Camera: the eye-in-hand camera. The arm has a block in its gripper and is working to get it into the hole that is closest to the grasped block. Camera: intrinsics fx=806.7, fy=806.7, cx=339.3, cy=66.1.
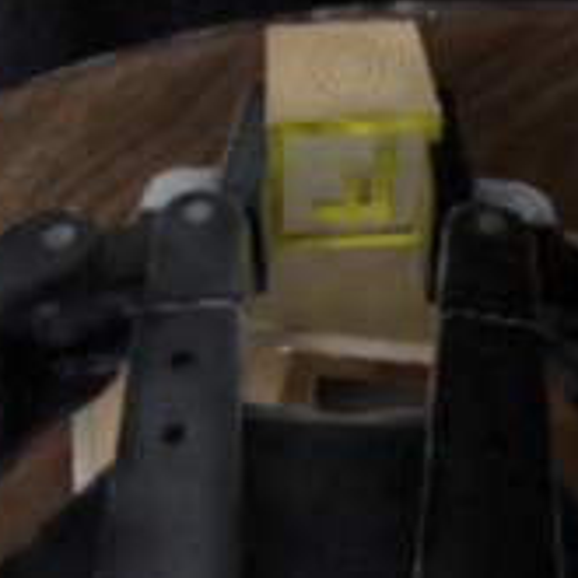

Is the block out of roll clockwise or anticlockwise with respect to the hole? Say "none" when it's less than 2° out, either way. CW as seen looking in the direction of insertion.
Anticlockwise
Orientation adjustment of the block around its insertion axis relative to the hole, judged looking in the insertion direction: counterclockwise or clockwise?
clockwise
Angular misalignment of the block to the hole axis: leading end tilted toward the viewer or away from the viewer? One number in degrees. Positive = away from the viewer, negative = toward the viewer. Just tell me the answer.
23.2
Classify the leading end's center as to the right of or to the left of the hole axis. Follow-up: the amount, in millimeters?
9 mm left
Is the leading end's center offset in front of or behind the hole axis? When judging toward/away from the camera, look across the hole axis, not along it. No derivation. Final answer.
In front
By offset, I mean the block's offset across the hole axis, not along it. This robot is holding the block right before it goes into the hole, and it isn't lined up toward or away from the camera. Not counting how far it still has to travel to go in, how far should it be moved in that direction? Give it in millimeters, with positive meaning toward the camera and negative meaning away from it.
-5 mm
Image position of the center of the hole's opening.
(378, 427)
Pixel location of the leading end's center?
(342, 187)
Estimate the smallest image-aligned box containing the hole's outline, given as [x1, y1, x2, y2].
[289, 374, 453, 492]
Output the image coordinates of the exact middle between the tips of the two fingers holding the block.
(351, 120)
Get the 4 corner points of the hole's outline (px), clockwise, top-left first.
(317, 374), (453, 389), (453, 492), (289, 472)
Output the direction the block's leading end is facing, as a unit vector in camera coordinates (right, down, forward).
[0.00, 0.82, 0.57]
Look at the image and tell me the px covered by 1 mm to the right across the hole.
4.6
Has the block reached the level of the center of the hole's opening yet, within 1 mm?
No
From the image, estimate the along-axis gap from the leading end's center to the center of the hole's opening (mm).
56
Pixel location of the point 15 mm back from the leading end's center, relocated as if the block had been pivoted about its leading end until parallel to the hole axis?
(345, 114)
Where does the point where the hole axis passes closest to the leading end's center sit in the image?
(389, 181)
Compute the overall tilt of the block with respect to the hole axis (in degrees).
23.2
